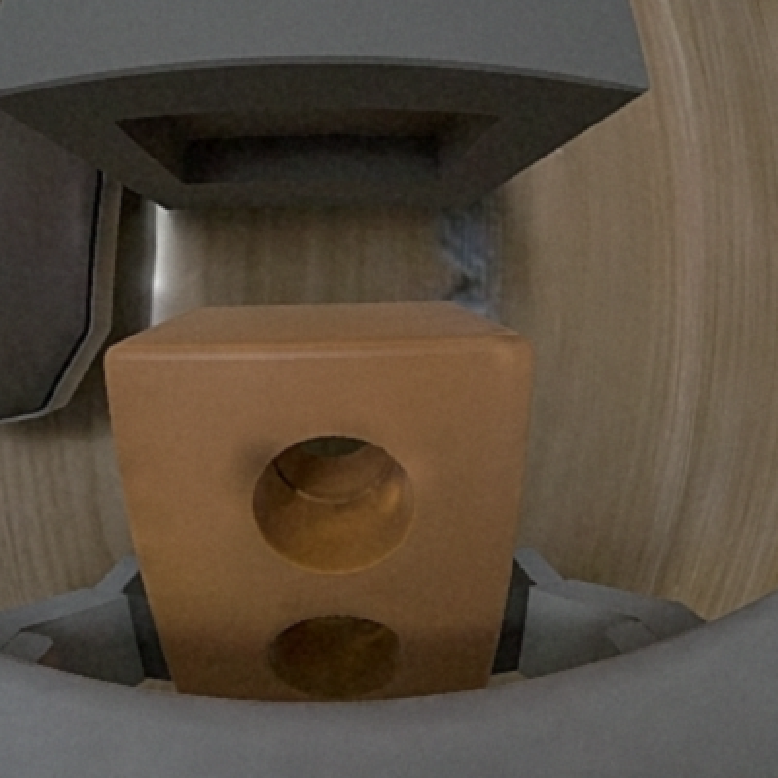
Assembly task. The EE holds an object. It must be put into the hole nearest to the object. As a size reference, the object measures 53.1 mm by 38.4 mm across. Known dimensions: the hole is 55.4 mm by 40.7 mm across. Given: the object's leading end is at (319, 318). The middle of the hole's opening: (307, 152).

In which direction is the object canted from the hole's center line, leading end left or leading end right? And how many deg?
1° left
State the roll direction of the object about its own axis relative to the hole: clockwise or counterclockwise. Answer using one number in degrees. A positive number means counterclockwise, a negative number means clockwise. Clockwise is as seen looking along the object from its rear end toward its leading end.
+1
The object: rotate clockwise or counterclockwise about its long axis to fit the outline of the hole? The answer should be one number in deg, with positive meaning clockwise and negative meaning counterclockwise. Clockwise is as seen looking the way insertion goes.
+1
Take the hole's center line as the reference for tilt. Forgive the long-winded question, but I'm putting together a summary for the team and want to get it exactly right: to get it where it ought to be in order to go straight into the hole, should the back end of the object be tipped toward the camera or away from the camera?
Toward
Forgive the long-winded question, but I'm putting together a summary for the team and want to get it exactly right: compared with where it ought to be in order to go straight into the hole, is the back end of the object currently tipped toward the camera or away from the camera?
Away
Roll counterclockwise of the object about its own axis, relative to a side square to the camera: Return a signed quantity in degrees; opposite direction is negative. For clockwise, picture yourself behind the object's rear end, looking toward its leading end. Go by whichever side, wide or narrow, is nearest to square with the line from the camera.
+1
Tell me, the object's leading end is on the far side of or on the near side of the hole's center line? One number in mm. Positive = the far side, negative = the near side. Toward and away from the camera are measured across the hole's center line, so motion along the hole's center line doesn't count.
-8.6
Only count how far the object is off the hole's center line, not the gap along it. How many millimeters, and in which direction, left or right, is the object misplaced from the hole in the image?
1.7 mm, right
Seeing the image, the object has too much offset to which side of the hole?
The right
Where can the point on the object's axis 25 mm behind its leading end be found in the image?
(324, 470)
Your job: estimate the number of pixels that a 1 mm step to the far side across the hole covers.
1.7
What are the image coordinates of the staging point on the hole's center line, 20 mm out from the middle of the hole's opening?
(308, 267)
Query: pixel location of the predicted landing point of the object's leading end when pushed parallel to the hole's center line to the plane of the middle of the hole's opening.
(317, 136)
